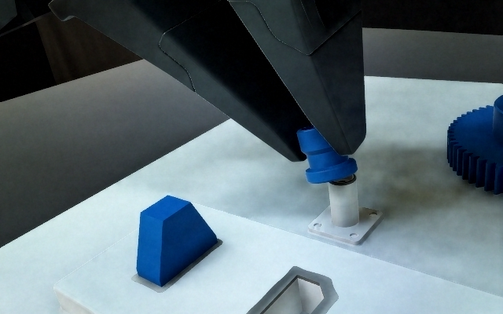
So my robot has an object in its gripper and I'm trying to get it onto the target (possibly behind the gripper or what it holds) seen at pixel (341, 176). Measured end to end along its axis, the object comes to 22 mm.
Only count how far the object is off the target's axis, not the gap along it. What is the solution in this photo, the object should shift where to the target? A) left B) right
B

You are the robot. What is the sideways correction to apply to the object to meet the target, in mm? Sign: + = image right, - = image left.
+2.6 mm

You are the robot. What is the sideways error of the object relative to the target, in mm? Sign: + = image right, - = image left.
-2.6 mm

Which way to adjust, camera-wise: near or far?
Far.

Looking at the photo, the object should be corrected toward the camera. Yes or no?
No

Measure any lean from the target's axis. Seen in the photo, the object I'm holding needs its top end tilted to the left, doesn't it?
No

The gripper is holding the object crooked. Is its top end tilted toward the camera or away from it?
away

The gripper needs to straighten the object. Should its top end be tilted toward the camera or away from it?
toward

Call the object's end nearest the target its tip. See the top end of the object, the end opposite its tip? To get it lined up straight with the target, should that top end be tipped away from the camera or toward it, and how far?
Toward the camera, 17 degrees.
